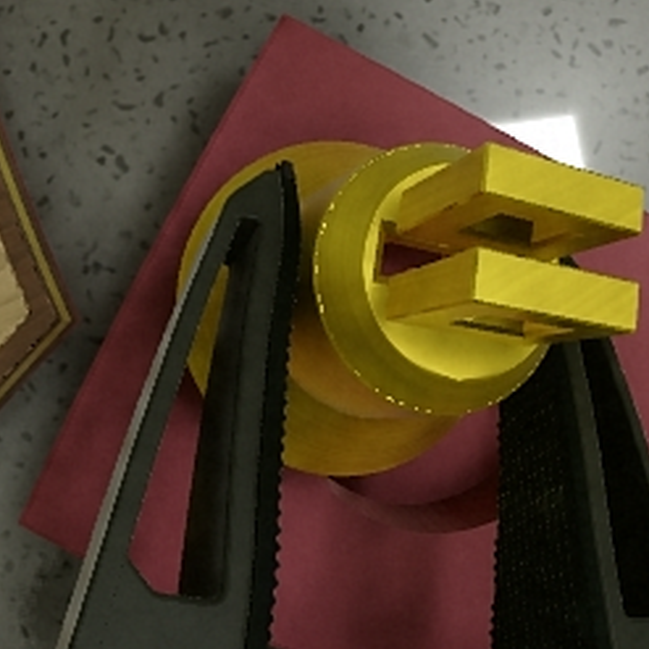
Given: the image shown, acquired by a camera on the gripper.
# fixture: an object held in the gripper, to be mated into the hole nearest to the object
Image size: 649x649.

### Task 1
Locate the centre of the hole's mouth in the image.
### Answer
(445, 381)
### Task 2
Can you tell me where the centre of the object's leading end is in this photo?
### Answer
(346, 305)
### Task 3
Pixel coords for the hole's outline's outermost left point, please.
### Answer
(287, 381)
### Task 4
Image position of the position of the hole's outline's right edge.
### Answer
(588, 376)
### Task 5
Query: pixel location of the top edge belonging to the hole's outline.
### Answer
(444, 225)
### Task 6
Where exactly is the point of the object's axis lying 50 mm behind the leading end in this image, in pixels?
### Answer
(508, 257)
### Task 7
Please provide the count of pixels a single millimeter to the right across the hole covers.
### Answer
5.6
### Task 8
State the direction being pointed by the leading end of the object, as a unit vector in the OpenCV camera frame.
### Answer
[-0.40, 0.23, 0.89]
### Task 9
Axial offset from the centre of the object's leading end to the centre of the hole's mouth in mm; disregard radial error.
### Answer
9.5 mm
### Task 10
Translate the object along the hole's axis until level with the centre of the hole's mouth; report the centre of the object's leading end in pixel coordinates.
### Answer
(339, 307)
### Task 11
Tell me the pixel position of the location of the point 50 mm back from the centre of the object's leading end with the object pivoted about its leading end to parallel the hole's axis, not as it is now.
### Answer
(418, 290)
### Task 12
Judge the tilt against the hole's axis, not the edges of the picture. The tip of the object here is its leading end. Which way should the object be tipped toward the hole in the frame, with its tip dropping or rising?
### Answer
rising
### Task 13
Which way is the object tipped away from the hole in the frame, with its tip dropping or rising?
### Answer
dropping
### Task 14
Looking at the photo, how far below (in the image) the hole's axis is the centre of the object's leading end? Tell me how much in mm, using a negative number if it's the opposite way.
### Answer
-12.7
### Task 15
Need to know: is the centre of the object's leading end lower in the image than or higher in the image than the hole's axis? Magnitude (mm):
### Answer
higher, 12.7 mm
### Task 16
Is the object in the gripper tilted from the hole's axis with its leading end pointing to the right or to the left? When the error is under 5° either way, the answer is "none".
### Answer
left
